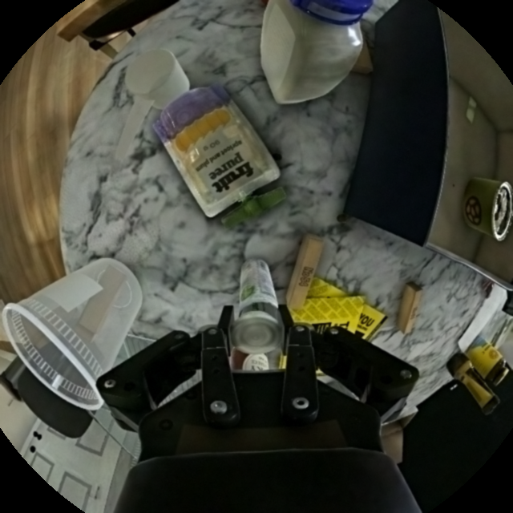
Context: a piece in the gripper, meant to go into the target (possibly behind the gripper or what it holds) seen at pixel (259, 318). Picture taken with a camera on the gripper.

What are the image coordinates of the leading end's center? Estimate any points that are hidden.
[255, 326]

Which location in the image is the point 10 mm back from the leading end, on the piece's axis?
[256, 336]

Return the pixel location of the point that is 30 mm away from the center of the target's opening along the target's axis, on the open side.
[262, 347]

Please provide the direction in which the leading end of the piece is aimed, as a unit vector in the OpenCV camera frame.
[-0.03, -0.38, 0.93]

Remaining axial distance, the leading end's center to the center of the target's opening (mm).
8.5 mm

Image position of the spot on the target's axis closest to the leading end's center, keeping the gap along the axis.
[260, 325]

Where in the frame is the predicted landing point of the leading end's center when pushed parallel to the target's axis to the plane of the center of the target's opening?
[255, 319]

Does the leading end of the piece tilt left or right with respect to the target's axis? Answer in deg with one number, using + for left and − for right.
-1

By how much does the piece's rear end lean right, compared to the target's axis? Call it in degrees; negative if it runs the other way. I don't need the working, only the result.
-1
